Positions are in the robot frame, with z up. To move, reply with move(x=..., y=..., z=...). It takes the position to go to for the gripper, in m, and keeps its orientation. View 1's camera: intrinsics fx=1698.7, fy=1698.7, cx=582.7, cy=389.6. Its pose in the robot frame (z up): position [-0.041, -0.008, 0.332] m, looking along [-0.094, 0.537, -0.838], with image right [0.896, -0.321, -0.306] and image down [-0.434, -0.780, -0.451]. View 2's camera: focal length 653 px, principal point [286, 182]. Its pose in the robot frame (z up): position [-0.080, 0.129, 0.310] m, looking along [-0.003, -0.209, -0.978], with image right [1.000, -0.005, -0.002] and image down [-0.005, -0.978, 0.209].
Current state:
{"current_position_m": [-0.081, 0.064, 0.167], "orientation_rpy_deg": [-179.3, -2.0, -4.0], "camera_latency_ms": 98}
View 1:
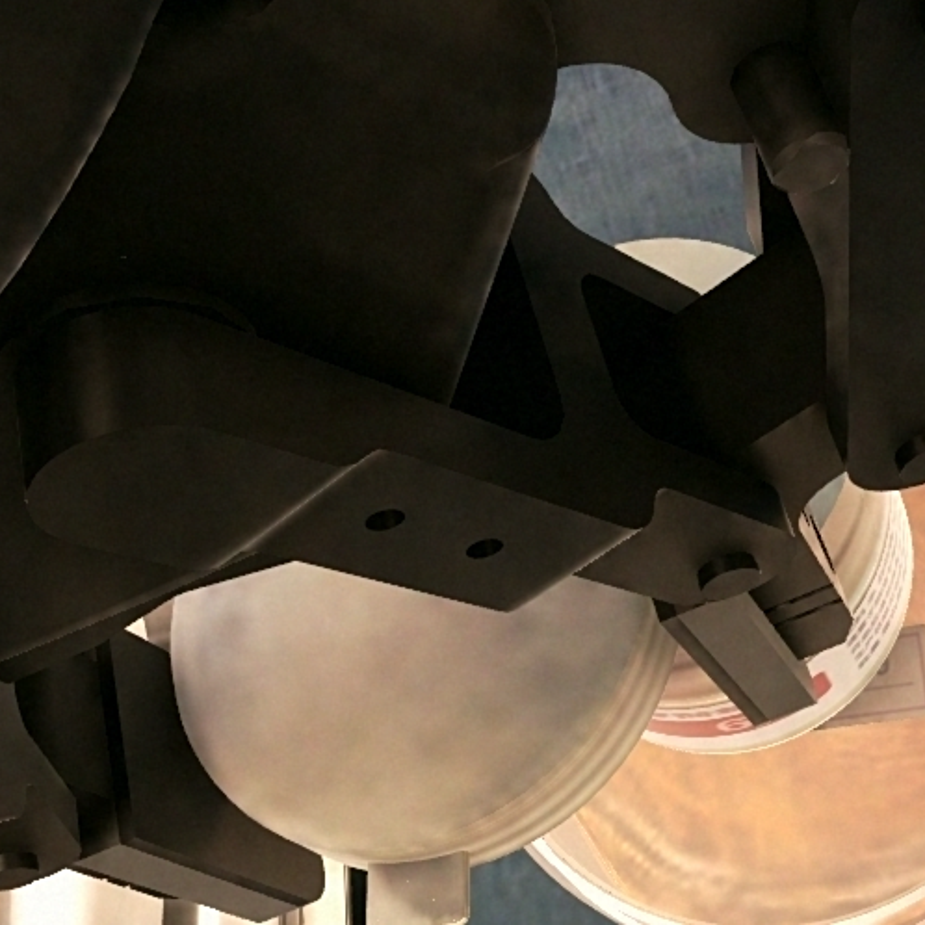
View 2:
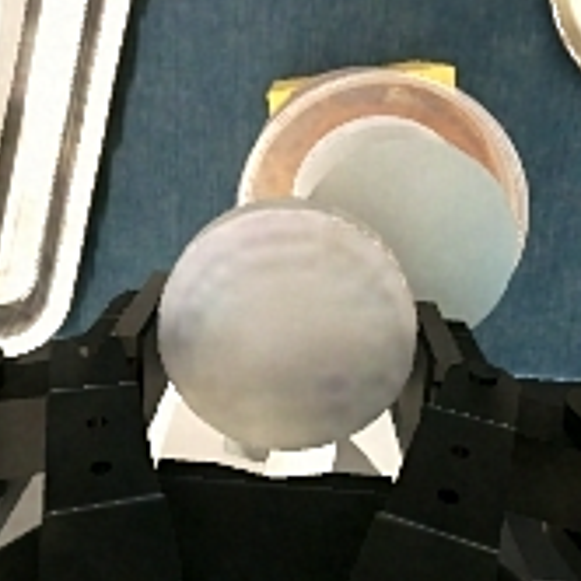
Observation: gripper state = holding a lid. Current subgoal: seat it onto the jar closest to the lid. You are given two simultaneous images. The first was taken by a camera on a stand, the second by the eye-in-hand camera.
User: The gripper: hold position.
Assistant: move(x=-0.081, y=0.064, z=0.167)
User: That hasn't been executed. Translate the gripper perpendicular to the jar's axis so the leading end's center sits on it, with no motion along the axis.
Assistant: move(x=-0.056, y=0.077, z=0.167)
